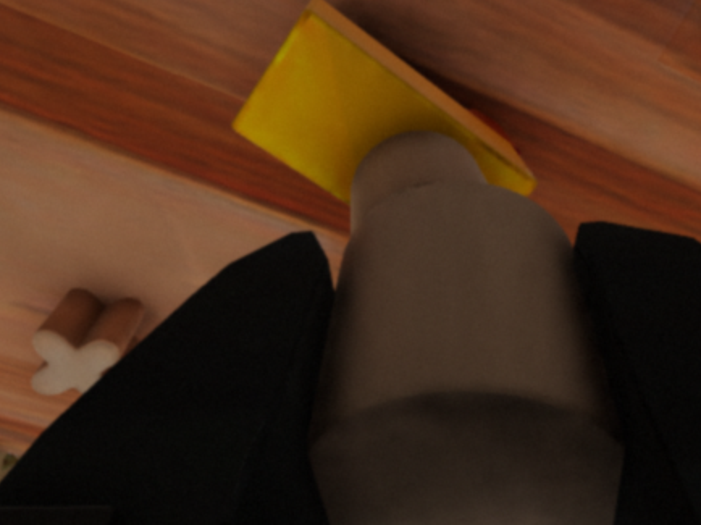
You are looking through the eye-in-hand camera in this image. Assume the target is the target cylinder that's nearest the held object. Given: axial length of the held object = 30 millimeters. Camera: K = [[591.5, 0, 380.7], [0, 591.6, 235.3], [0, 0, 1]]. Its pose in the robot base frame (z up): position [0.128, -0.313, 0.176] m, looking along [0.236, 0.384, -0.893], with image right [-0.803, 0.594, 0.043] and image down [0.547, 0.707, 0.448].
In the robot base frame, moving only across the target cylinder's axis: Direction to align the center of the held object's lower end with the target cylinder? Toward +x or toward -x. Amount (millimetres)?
+x, 6.0 mm
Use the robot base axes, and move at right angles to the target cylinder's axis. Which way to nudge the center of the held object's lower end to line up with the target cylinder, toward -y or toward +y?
+y
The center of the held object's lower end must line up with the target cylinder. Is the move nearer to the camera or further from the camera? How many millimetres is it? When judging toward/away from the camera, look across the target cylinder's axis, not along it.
Further, 10.5 mm
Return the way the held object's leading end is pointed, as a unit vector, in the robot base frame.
[-0.18, -0.04, -0.98]
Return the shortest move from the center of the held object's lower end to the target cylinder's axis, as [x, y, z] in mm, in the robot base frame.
[6.0, 9.0, 0.0]
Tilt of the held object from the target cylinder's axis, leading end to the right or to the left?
Right
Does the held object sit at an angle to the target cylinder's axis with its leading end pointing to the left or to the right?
Right
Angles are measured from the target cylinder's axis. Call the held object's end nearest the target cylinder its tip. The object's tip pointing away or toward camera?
toward
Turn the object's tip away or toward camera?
away
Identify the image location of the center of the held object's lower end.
(456, 279)
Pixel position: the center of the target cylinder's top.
(433, 260)
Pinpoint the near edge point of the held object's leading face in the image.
(428, 181)
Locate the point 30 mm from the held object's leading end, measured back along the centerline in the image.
(464, 504)
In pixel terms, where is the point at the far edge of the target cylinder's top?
(451, 326)
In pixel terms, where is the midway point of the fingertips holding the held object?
(456, 309)
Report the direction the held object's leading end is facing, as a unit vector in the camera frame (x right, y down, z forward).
[0.08, -0.57, 0.82]
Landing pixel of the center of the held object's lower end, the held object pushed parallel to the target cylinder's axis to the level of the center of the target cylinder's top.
(432, 202)
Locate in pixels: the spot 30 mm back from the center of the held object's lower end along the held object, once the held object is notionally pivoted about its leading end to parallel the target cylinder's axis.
(514, 471)
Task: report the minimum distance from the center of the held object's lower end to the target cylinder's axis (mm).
10.8 mm
